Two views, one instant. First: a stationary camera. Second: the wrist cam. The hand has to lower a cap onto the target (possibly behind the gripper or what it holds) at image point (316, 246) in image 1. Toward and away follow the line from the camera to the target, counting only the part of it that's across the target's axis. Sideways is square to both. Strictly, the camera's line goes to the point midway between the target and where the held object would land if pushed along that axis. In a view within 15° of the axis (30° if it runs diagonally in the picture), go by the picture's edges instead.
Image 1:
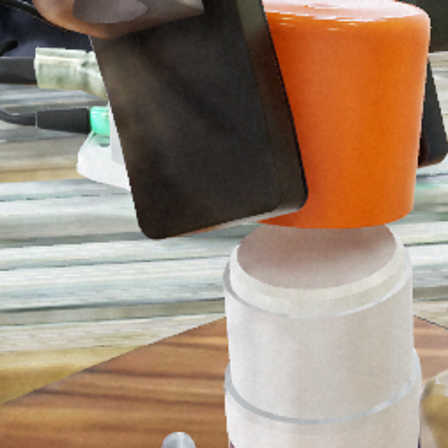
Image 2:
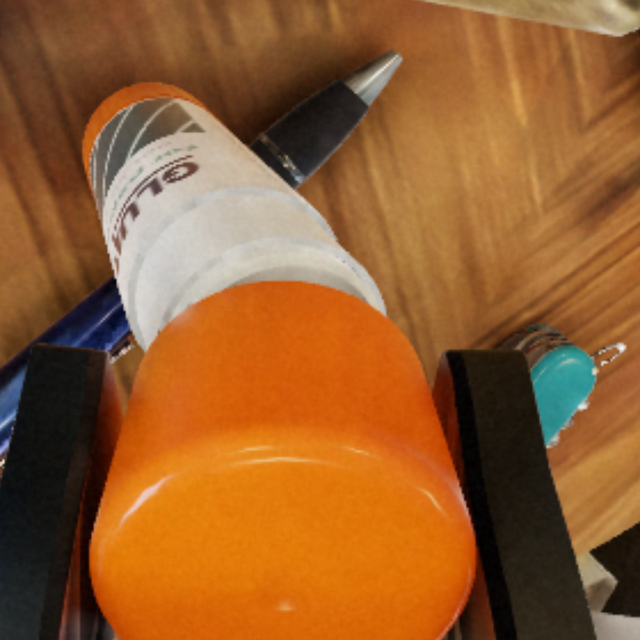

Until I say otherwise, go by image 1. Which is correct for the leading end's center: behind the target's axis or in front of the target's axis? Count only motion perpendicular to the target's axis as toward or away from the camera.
Behind
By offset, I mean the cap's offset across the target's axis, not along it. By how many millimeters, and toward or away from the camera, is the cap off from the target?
2.6 mm away from the camera.
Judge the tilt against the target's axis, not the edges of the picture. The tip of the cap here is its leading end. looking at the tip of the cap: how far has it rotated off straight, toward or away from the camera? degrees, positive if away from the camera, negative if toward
-13°
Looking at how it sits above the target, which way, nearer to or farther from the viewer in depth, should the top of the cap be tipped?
Toward the viewer
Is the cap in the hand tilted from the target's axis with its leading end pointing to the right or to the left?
Left
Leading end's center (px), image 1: [306, 201]
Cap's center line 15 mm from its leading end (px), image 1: [314, 86]
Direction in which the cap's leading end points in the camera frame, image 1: [-0.06, 0.94, 0.33]
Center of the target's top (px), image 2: [282, 364]
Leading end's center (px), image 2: [281, 411]
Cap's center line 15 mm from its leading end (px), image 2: [287, 507]
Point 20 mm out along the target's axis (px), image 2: [355, 473]
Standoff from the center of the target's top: 5.3 mm
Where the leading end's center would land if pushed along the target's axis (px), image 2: [265, 385]
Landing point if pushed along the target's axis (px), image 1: [308, 237]
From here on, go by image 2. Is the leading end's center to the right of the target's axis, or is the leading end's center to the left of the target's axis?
Left
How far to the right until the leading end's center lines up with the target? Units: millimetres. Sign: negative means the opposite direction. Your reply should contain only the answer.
2.5
